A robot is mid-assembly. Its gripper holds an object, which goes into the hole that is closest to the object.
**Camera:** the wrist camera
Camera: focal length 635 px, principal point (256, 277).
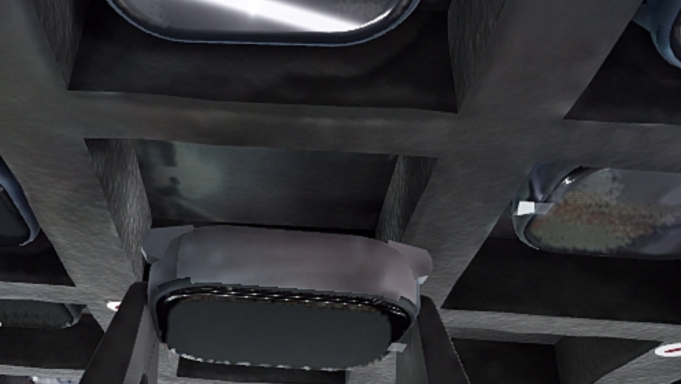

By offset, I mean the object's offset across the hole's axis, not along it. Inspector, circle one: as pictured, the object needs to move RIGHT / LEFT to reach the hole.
Left

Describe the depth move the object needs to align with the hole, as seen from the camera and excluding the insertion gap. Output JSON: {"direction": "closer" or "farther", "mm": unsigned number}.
{"direction": "farther", "mm": 7.2}
